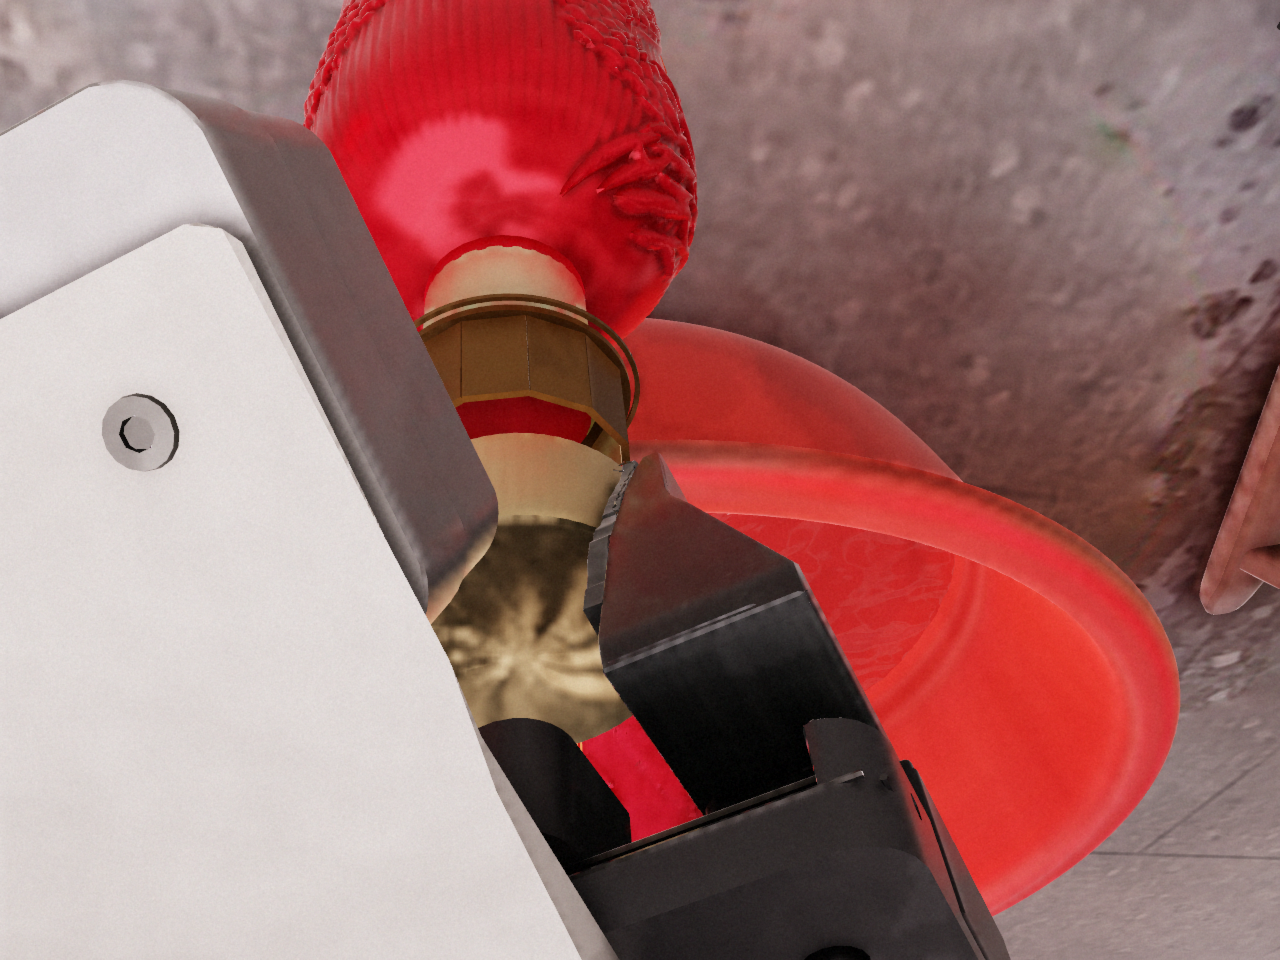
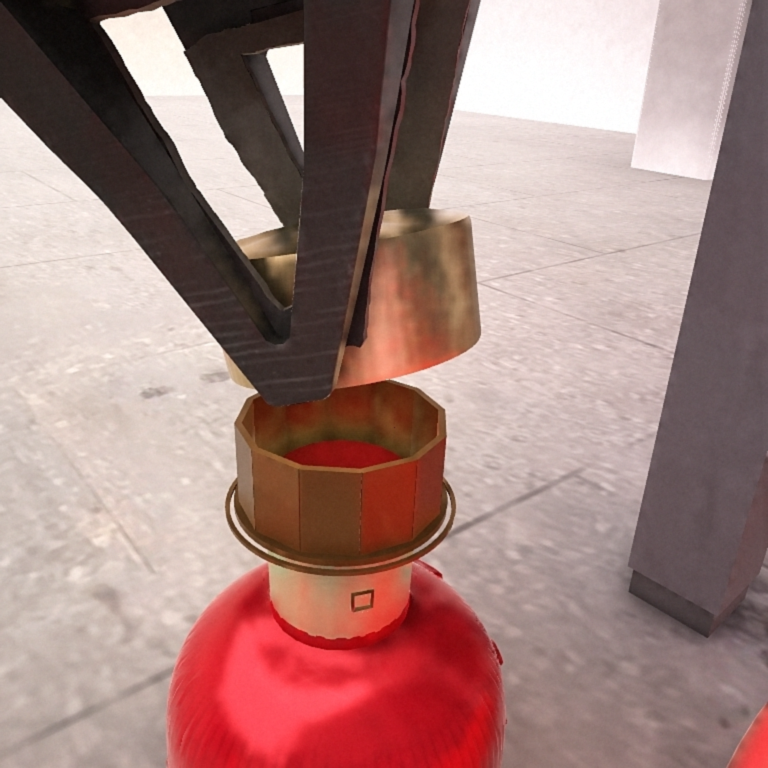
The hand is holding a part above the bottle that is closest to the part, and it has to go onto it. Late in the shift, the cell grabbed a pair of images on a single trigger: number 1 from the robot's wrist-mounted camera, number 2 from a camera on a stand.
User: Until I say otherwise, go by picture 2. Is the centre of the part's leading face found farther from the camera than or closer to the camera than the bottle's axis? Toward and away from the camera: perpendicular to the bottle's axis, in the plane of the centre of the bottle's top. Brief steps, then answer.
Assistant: Picture 2: leading end at (355,351), bottle at (343,415)
Picture 1: leading end at (518,552), bottle at (512,477)
Let g be the gap along the axis, d the offset away from picture 2's camera, and s the offset to the right in picture 2
s ≈ 2.3 mm
In picture 2 it looks 12.1 mm out along the axis: 0.88 g + 0.47 d = 12.1
In picture 1 it looks 12.3 mm out along the axis: 0.75 g - 0.44 d + 0.5 s = 12.3
Solving: g = 14.3 mm, d = -1.0 mm
Answer: closer
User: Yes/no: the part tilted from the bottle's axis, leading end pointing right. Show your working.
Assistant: Leading end at (355,351)
10 mm back along its center line: (346,299)
If it were straight, that would be at (356,300)
The difference has a component of 9.9 px left
At about 5.46 px/mm, that's 9.9 / 5.46 = 1.8 mm
Its rear end leans asin(1.8 / 10) = 10° that way, so its leading end points right
Answer: yes
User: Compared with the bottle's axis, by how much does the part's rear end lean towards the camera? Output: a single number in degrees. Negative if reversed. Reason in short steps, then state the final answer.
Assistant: Leading end at (355,351)
10 mm back along its center line: (346,299)
If it were straight, that would be at (356,300)
The difference has a component of 2.7 px farther from the camera
At about 1.75 px/mm, that's 2.7 / 1.75 = 1.5 mm
Its rear end leans asin(1.5 / 10) = 9° that way, so its leading end points closer to the camera
Answer: -9
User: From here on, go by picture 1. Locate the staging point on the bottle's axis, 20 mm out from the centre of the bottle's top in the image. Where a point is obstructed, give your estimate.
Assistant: (515,571)
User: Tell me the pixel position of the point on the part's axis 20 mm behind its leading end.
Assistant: (520,634)
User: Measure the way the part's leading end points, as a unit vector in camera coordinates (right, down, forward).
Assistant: [-0.10, -0.58, 0.81]
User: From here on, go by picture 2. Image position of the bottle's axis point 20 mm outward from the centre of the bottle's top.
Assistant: (343,320)
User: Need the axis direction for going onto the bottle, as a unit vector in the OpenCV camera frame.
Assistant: [-0.03, 0.90, 0.43]
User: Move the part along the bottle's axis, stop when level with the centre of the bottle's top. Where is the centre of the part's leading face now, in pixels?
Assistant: (354,418)
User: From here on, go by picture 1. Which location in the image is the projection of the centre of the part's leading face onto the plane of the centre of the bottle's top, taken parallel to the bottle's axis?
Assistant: (516,486)
